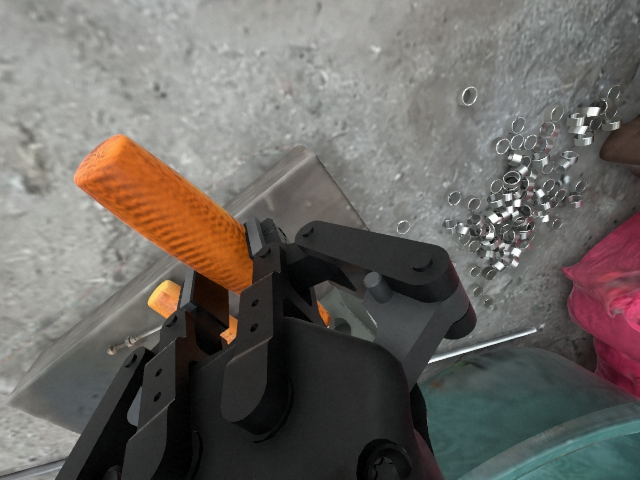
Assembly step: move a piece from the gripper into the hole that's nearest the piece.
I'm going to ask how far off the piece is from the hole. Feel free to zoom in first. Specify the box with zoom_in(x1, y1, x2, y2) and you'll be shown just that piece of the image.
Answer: zoom_in(290, 260, 390, 360)
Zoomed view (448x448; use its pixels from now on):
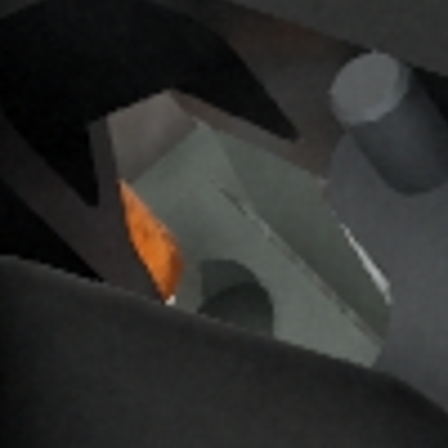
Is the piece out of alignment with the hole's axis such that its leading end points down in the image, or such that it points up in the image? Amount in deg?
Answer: Down, 1°
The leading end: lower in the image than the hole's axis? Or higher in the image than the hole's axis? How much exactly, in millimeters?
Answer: Higher, 6 mm
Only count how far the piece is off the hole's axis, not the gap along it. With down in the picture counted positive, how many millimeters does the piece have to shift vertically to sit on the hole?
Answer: 6 mm
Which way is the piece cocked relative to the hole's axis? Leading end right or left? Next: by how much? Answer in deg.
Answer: Left, 2°
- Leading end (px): (158, 292)
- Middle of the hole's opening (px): (208, 327)
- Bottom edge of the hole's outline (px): (210, 400)
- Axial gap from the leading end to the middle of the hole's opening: 3 mm
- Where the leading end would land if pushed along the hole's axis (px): (166, 297)
